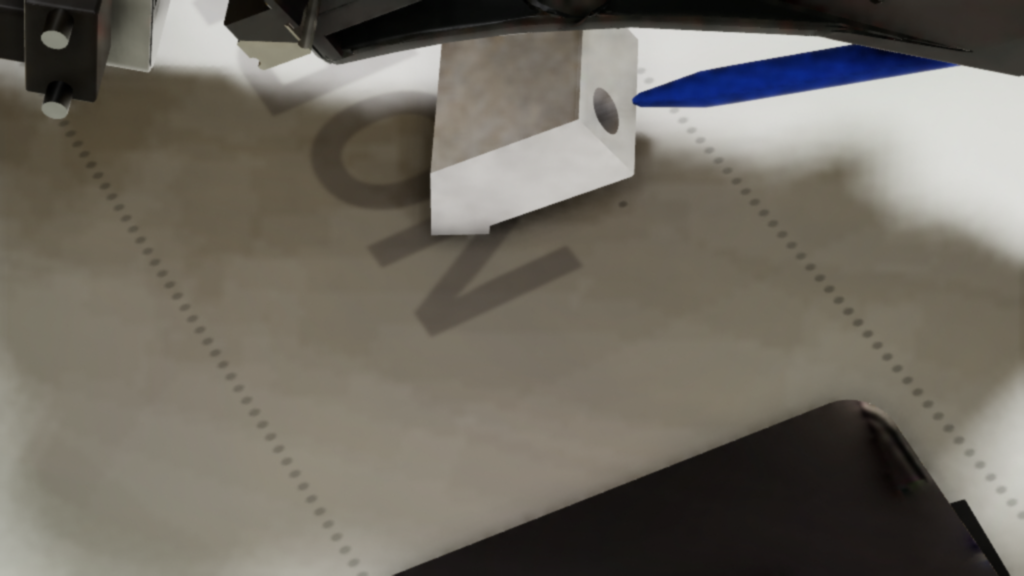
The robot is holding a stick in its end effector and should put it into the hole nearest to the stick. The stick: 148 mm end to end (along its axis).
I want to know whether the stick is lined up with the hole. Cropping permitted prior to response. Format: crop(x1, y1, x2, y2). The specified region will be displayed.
crop(530, 0, 800, 270)
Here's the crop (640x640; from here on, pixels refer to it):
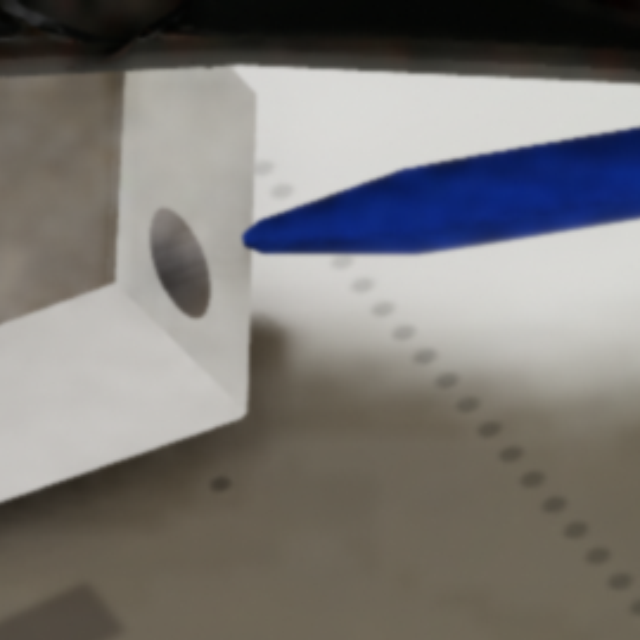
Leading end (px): (244, 240)
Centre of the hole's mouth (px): (180, 263)
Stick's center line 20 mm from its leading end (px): (516, 193)
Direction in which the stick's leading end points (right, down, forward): [-0.93, 0.14, 0.34]
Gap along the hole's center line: 5 mm
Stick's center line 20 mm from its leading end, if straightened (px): (491, 150)
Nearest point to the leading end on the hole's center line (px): (235, 243)
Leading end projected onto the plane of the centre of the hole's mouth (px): (190, 260)
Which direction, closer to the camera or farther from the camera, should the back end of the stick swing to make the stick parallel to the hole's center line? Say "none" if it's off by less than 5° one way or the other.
Closer
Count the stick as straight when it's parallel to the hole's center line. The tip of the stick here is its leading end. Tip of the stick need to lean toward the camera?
No
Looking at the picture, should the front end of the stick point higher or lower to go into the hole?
lower
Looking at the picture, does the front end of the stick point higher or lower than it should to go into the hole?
higher
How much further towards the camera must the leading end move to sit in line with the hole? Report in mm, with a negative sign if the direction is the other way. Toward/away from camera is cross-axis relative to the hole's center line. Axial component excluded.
2
